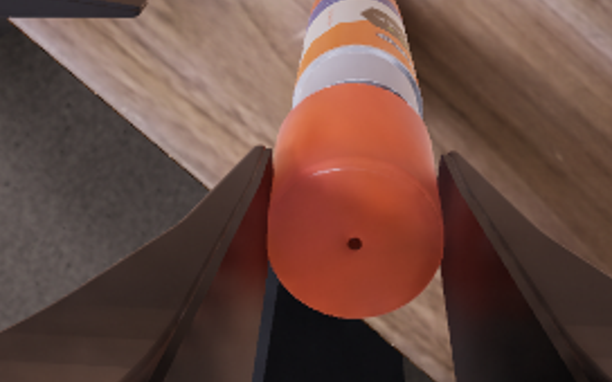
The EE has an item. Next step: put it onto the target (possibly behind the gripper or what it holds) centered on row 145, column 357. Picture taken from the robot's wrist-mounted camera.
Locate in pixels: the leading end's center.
(353, 155)

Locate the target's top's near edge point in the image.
(356, 79)

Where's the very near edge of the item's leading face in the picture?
(352, 82)

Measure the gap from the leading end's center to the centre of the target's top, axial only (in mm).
9.3 mm

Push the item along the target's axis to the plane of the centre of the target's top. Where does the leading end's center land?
(353, 135)

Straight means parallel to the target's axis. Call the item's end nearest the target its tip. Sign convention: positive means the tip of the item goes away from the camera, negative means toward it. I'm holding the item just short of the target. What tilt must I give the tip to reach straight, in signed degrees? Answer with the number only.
8

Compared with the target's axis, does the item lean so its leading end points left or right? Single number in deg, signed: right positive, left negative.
0

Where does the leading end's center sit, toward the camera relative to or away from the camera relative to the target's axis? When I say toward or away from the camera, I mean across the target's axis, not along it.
Toward
